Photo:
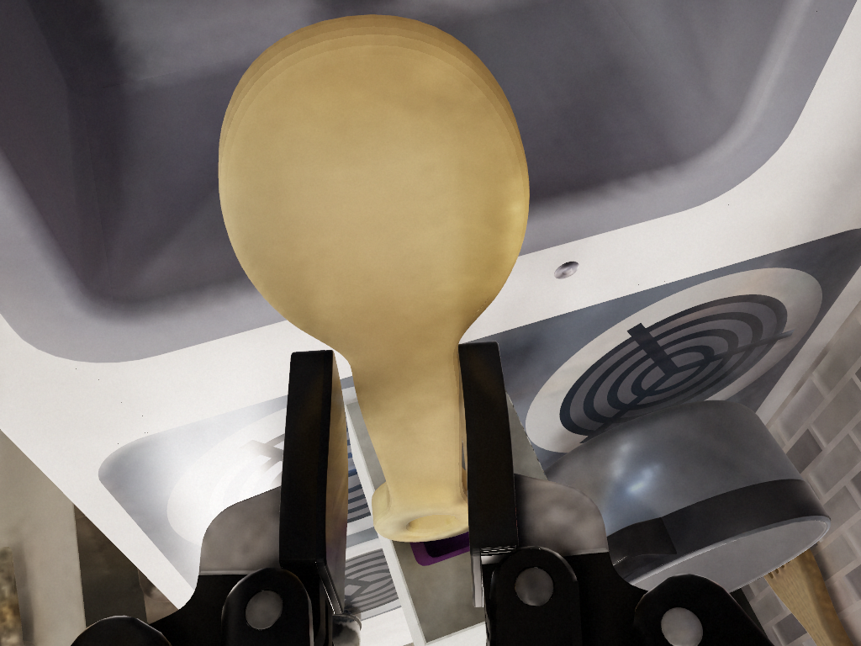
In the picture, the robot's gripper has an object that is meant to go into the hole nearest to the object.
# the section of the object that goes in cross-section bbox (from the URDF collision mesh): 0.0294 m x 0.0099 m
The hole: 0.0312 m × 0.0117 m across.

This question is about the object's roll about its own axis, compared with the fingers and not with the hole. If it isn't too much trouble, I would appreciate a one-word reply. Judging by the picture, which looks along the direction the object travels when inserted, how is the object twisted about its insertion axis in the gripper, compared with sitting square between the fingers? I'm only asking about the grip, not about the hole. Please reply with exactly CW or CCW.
CCW
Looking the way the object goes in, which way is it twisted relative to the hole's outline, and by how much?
Clockwise, 12°
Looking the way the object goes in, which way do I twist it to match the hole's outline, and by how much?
Counterclockwise, 12°
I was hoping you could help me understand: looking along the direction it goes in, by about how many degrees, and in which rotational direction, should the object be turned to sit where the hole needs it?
12° counterclockwise
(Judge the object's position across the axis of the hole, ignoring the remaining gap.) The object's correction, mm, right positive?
11.5 mm
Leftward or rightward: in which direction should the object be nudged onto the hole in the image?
Rightward
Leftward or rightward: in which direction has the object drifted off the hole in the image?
Leftward
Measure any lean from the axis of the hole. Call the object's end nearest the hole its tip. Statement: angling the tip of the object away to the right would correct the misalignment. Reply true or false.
false
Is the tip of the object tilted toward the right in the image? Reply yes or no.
yes
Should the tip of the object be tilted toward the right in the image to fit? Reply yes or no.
no
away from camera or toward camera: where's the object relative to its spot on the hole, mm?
toward camera, 3.2 mm
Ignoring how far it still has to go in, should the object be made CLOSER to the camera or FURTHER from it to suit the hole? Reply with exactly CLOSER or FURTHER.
FURTHER
